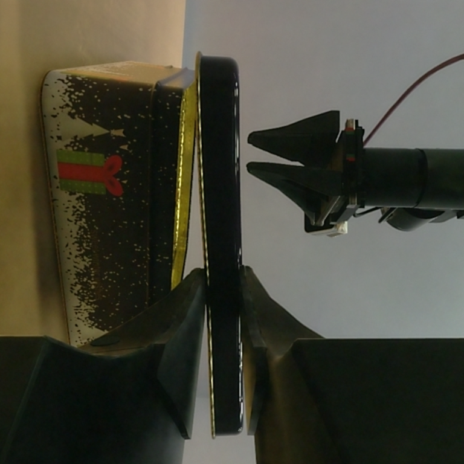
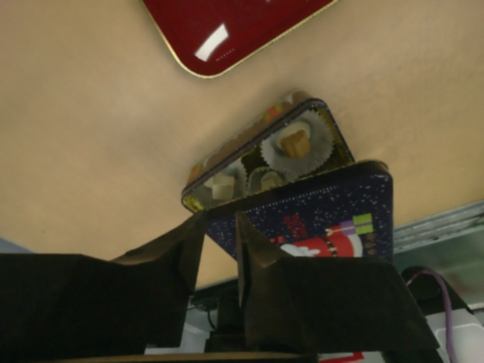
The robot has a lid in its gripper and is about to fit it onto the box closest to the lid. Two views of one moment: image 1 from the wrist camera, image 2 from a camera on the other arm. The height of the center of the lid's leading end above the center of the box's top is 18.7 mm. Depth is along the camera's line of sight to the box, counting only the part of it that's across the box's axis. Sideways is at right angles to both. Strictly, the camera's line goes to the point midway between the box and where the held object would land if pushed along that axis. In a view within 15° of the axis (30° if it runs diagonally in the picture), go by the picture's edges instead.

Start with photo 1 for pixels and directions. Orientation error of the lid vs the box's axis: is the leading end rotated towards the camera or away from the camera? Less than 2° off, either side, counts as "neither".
away

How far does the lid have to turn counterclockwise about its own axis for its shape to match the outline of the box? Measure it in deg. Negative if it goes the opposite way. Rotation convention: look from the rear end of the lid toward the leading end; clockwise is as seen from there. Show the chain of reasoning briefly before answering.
Across its leading end, its midline runs from x=206, y=72 to x=214, y=348
Matched to the box, that would run from x=204, y=71 to x=215, y=333
So it's rolled about 11° clockwise
Answer: 11

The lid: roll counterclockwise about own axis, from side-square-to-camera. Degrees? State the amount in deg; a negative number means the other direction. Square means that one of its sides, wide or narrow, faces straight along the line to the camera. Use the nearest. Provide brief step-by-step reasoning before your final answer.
Across its leading end, its midline runs from x=206, y=72 to x=214, y=348
Square to the camera, that would run from x=208, y=84 to x=213, y=367
So it's rolled about 16° counterclockwise
Answer: 16

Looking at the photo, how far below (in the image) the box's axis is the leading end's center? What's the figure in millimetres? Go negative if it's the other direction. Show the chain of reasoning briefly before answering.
Leading end at x=211, y=226, box at x=185, y=205
Gap along the axis ≈ 18.7 mm
Pushed straight on, it lands at x=181, y=223
Its miss has a component of 18.6 px down in the image
Scale that way ≈ 1.49 px/mm
Offset = 18.6 / 1.49 = 12.5 mm
Answer: 12.5

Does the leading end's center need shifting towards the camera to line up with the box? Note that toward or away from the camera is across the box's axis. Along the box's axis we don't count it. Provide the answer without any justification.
no

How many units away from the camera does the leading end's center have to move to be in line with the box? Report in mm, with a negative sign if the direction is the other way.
33.0

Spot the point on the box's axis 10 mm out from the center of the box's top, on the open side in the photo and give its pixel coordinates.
x=199, y=206

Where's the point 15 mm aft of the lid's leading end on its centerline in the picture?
x=234, y=226

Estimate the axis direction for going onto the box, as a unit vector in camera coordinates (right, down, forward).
[-0.99, -0.09, -0.08]

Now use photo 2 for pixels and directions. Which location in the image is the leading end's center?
x=300, y=237

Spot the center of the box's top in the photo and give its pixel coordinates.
x=283, y=208

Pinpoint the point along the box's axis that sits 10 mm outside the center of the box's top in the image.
x=285, y=214

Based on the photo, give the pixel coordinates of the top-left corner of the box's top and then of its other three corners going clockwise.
x=174, y=201, x=324, y=94, x=381, y=214, x=263, y=264

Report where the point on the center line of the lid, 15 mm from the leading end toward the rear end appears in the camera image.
x=302, y=249

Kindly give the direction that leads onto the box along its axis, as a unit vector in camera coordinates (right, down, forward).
[-0.03, -0.60, 0.80]

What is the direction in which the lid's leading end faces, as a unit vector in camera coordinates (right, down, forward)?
[0.06, -0.67, 0.74]

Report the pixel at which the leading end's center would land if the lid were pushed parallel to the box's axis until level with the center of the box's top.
x=296, y=224
